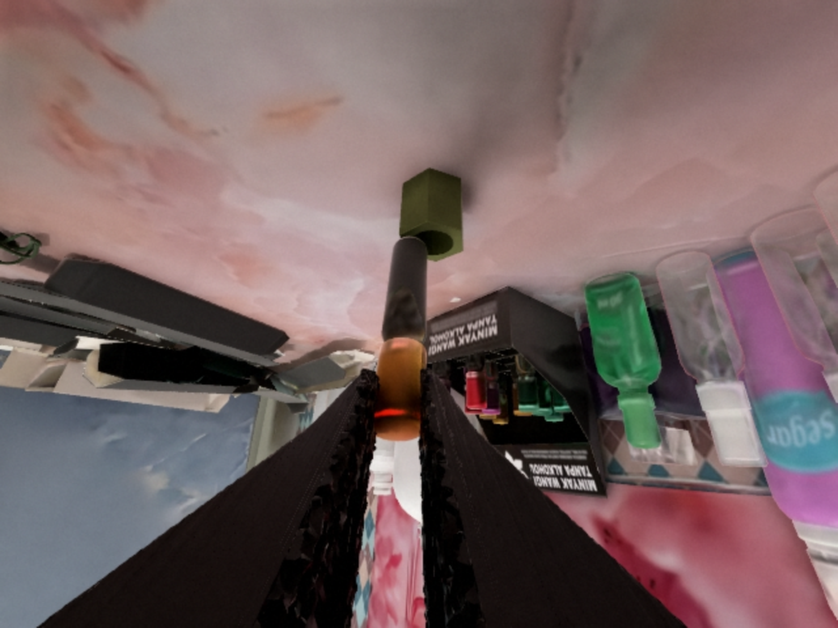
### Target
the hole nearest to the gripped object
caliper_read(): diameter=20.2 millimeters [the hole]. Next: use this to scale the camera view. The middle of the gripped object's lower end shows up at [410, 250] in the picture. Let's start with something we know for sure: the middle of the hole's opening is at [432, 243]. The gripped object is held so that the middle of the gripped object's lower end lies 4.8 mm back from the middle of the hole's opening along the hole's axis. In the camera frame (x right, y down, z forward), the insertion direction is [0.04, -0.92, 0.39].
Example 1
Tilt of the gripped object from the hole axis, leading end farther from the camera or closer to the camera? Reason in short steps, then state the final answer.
If it were straight, the gripped object would be seen about 57° from end-on
It's seen about 36° from end-on
Its back end leans 57 - 36 = 21° closer to the camera, so its leading end points farther from the camera
So: farther
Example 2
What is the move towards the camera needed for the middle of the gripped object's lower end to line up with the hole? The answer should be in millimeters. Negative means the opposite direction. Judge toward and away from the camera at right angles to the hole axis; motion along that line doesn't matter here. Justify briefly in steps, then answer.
Leading end at [410, 250], hole at [432, 243]
Gap along the axis ≈ 4.8 mm
Pushed straight in, it lands at [410, 241]
Its miss has a component of 0.8 px closer to the camera
Scale that way ≈ 1.23 px/mm
Offset = 0.8 / 1.23 = 0.7 mm
So: -0.7
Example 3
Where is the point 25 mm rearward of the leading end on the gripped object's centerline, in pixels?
[407, 286]
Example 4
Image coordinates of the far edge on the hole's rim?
[430, 255]
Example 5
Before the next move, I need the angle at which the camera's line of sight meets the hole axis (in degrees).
55
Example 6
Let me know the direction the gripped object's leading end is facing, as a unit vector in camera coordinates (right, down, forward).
[0.03, -0.73, 0.68]
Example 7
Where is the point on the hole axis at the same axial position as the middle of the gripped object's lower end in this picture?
[431, 252]
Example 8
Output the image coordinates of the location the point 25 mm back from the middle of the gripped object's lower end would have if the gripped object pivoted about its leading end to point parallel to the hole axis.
[407, 298]
